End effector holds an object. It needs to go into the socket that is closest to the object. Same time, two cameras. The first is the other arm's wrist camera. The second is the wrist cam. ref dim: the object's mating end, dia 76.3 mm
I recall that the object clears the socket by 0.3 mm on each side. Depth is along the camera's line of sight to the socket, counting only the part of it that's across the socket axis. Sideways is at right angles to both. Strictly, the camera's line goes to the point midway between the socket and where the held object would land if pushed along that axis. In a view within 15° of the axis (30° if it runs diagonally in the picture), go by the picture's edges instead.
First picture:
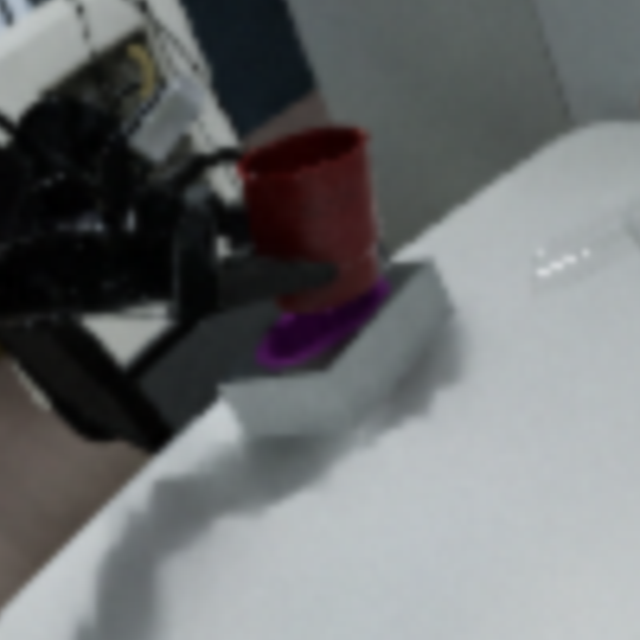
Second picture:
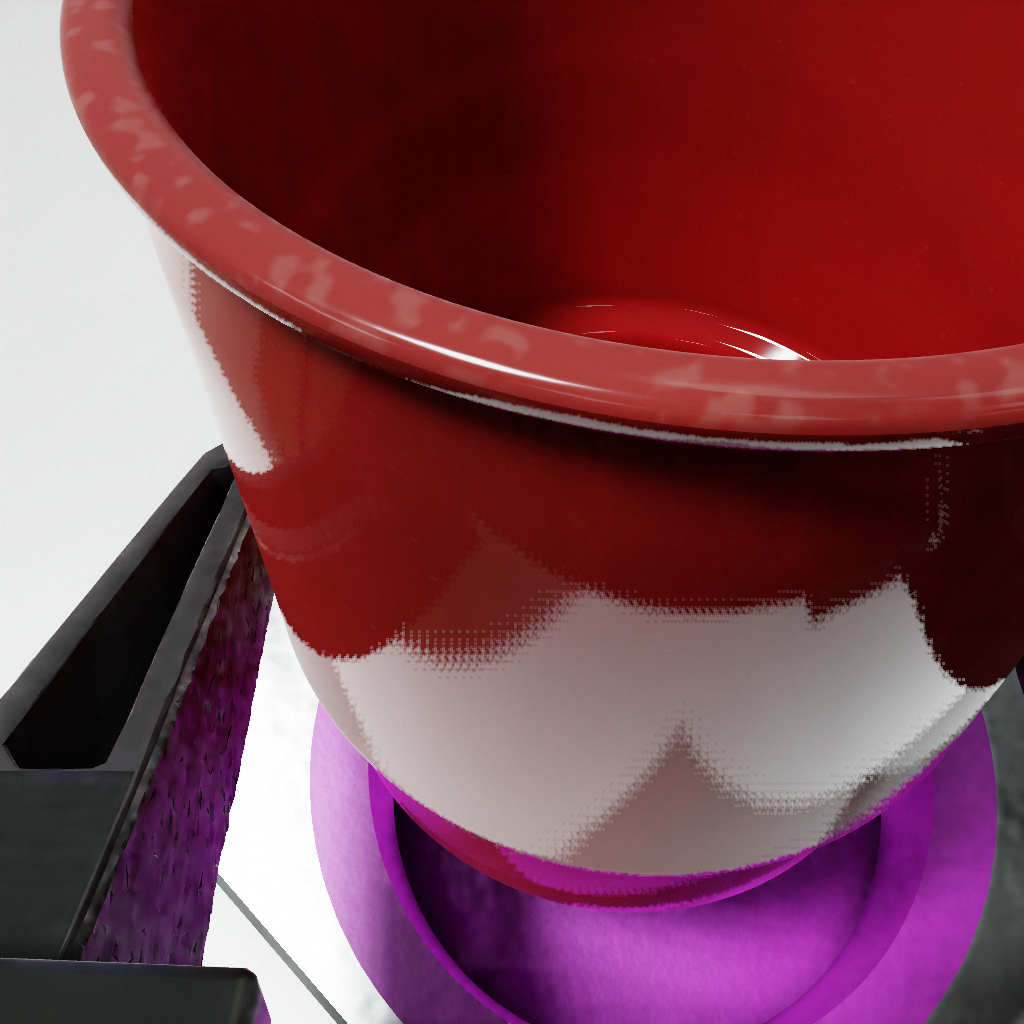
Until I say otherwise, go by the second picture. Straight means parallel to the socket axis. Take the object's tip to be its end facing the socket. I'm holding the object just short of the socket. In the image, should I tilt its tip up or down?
Up

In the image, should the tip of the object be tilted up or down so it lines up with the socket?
up

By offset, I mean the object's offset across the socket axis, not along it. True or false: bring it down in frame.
True

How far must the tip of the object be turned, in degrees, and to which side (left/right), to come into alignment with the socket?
2 degrees, right

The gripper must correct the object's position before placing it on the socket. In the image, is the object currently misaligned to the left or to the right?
To the left
